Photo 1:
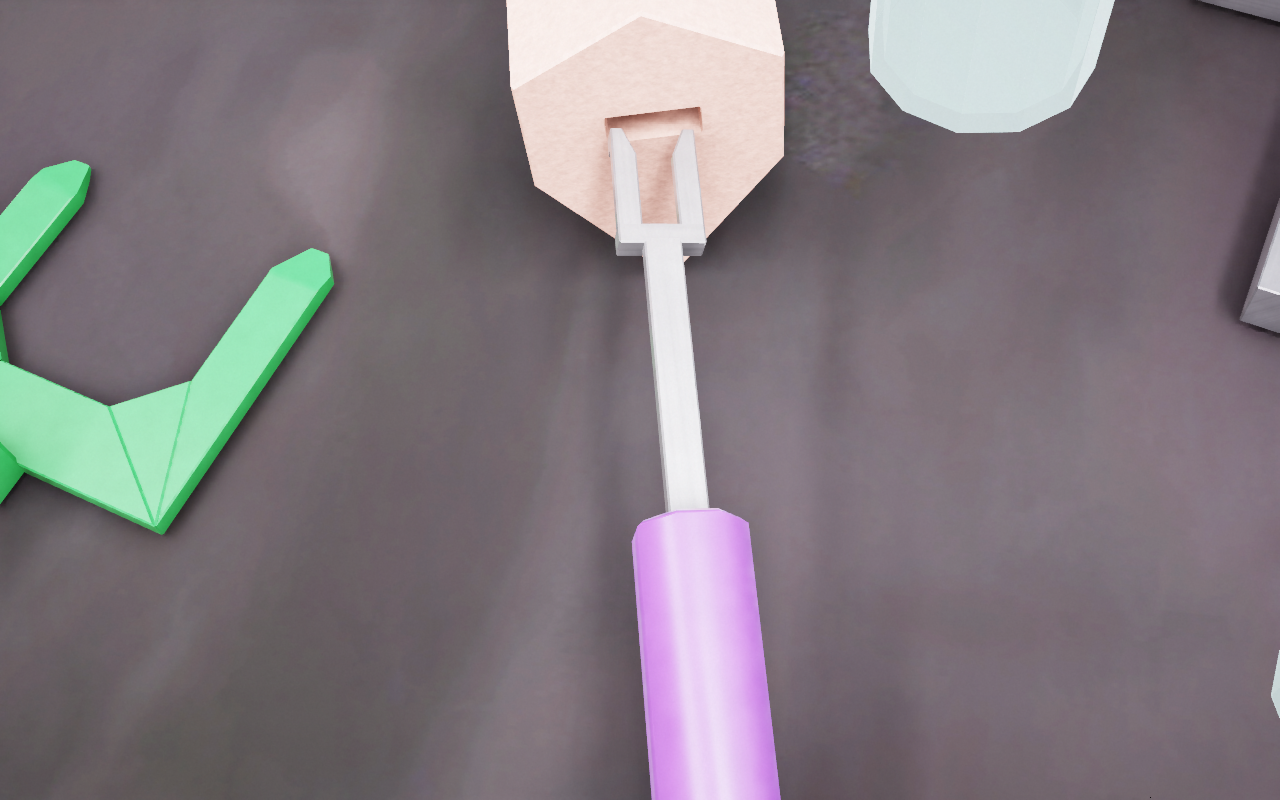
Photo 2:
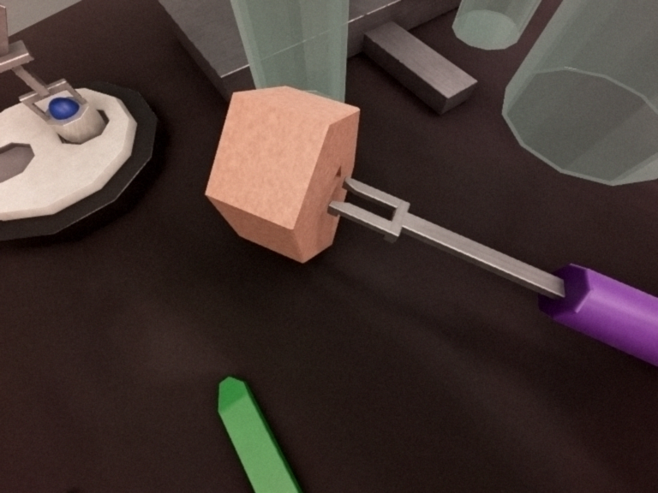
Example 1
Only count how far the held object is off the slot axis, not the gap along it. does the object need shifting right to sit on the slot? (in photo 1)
yes

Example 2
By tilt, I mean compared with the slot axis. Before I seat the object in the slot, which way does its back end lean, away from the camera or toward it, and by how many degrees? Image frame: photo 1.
Away from the camera, by 4.9 degrees.

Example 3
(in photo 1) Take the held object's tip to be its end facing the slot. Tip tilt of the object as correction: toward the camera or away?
As correction, the tip should be tilted 4.9° away from the camera.

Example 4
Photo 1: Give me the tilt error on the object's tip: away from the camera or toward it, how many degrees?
Toward the camera, 4.9°

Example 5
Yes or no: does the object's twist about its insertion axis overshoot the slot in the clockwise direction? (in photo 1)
Yes
